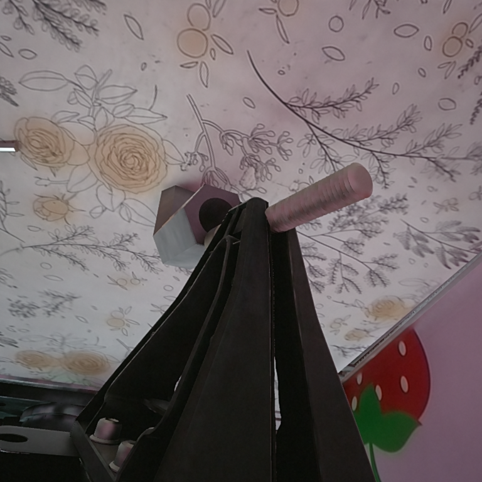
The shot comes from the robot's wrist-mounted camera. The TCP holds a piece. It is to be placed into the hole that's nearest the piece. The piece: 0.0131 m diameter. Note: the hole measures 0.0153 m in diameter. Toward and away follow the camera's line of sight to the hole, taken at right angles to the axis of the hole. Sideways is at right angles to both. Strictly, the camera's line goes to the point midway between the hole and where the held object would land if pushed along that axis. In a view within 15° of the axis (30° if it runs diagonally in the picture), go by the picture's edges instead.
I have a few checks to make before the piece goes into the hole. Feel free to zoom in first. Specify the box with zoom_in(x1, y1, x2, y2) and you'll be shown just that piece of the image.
zoom_in(170, 170, 320, 320)
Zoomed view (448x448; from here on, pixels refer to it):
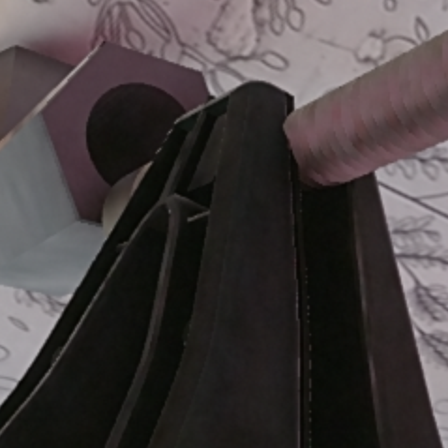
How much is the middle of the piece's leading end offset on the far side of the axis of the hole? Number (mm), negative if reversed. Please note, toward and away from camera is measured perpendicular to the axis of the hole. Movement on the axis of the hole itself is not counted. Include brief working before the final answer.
Leading end at (148, 225), hole at (143, 141)
Gap along the axis ≈ 1.1 mm
Pushed straight in, it lands at (144, 227)
Its miss has a component of 43.6 px towards the camera
Scale that way ≈ 7.16 px/mm
Offset = 43.6 / 7.16 = 6.1 mm
So: -6.1
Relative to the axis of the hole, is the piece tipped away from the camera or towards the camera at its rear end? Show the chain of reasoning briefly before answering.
If it were straight, the piece would be seen about 27° from end-on
It's seen about 33° from end-on
Its rear end leans 33 - 27 = 6° away from the camera, so its leading end points towards the camera
So: away
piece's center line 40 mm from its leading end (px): (366, 124)
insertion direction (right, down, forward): [-0.46, 0.22, 0.86]
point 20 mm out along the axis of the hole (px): (218, 90)
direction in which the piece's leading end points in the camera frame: [-0.54, 0.24, 0.81]
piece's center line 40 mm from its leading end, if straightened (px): (334, 132)
